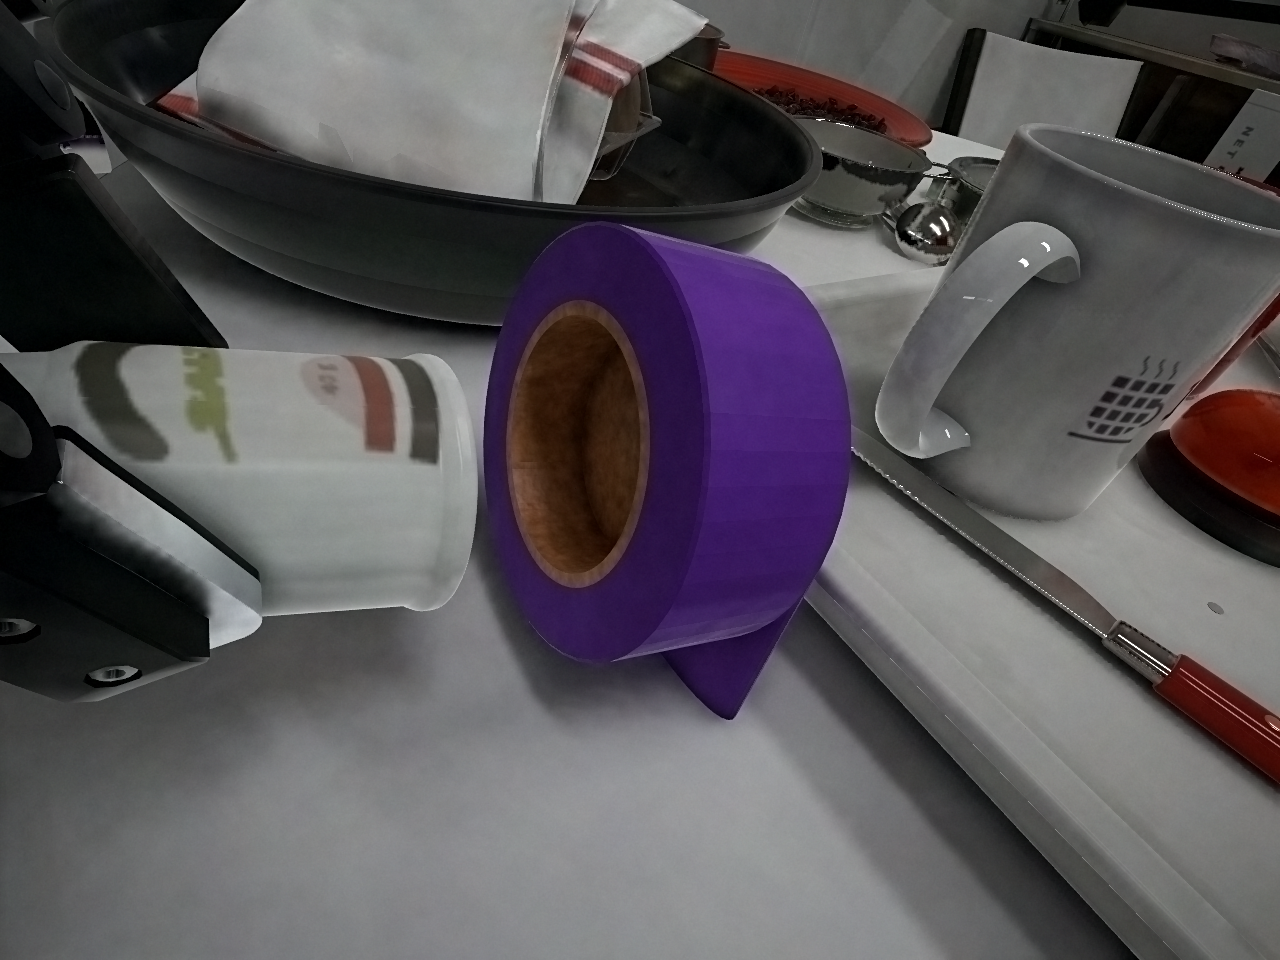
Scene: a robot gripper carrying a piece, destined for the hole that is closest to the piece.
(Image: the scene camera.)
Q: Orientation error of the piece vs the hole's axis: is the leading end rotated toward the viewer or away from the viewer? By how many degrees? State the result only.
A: away, 1°

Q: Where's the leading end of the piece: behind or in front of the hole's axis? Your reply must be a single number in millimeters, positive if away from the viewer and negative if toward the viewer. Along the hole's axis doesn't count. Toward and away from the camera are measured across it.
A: 7.4

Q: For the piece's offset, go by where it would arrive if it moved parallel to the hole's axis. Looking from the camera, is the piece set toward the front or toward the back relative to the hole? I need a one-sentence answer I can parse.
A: It is set toward the back.

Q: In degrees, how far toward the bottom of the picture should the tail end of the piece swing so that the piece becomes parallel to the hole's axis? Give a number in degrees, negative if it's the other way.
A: 0

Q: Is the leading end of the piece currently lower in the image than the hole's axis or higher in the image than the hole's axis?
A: lower

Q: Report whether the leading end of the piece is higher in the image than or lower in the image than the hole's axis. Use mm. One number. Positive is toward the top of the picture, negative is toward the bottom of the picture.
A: -6.8

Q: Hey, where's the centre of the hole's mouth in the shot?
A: (565,445)

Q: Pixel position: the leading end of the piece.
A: (429,482)

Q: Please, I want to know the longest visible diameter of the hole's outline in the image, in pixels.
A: 259 px

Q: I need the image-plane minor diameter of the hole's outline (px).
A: 128 px

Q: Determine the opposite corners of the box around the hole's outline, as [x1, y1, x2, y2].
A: [511, 314, 640, 573]

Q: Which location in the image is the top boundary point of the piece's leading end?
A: (429,355)

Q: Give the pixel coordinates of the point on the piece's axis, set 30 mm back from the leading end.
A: (233,483)

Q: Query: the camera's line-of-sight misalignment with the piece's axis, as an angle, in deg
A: 71°

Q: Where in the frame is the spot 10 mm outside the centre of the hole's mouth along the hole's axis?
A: (517,444)

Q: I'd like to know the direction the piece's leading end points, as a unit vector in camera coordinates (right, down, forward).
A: [0.80, -0.01, 0.60]

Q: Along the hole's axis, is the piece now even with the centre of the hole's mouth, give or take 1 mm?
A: no

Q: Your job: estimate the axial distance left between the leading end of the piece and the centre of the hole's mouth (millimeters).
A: 23.4 mm

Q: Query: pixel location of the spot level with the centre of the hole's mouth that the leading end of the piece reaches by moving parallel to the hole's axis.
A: (547,480)
